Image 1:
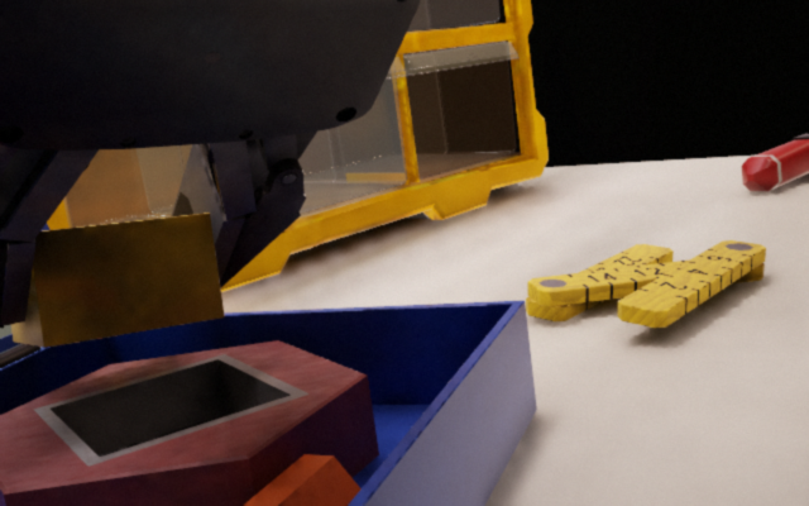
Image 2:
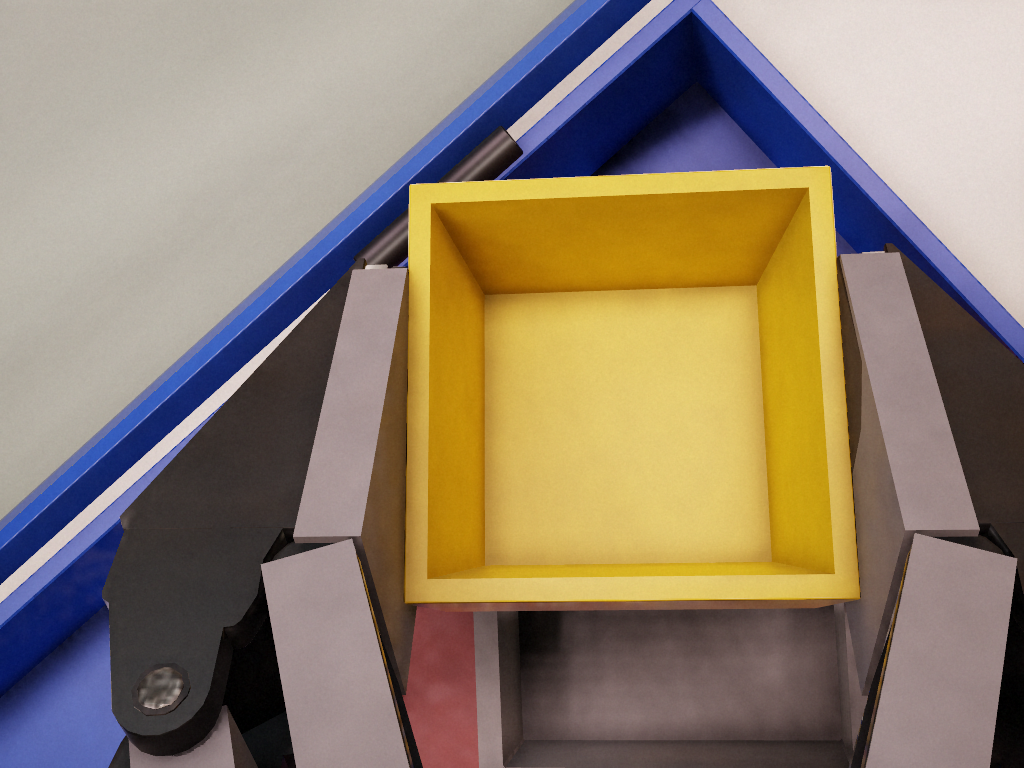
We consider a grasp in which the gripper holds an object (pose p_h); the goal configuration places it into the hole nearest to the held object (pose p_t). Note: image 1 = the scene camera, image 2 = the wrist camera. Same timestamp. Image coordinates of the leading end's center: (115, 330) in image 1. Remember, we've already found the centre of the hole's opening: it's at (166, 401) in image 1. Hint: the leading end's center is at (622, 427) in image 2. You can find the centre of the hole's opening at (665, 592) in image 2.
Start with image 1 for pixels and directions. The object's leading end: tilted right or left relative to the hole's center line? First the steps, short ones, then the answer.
Leading end at (115, 330)
20 mm back along its center line: (105, 257)
If it were straight, that would be at (101, 259)
The difference has a component of 3.8 px right
At about 3.86 px/mm, that's 3.8 / 3.86 = 1.0 mm
Its tail end leans asin(1.0 / 20) = 3° that way, so its leading end points left
Answer: left
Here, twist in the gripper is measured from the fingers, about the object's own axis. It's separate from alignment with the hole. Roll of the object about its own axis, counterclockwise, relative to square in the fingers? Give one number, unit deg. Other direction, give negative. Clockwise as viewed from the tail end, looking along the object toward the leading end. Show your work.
Across its leading end, its midline runs from (27, 345) to (196, 317)
Square in the fingers, that would run from (27, 345) to (197, 317)
So it's rolled about 0°
Answer: 0
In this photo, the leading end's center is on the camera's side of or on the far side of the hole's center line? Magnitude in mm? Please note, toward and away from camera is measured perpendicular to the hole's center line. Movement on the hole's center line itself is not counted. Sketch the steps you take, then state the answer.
Leading end at (115, 330), hole at (166, 401)
Gap along the axis ≈ 16.4 mm
Pushed straight in, it lands at (127, 387)
Its miss has a component of 22.7 px away from the camera
Scale that way ≈ 1.08 px/mm
Offset = 22.7 / 1.08 = 21.0 mm
Answer: far side, 21.0 mm
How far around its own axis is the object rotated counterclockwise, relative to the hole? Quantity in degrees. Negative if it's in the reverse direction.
-1
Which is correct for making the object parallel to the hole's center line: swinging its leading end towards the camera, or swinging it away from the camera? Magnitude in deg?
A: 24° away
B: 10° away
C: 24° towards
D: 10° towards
B
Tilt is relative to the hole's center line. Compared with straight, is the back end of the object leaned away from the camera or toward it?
Away from the camera
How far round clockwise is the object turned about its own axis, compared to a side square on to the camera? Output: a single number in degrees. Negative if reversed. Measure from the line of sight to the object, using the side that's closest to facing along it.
-14
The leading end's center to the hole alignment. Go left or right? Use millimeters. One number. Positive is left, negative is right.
-9.2
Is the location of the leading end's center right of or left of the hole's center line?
left
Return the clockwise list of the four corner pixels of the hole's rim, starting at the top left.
(49, 408), (218, 359), (291, 395), (99, 457)
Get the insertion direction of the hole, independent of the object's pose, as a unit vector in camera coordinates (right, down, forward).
[0.13, 0.97, 0.19]
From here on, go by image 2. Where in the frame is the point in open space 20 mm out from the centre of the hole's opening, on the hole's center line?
(656, 610)
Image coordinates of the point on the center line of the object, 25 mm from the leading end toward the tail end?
(622, 385)
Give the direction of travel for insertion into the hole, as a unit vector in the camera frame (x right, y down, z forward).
[0.18, 0.07, 0.98]
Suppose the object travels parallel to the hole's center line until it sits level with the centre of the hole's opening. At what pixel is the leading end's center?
(632, 431)
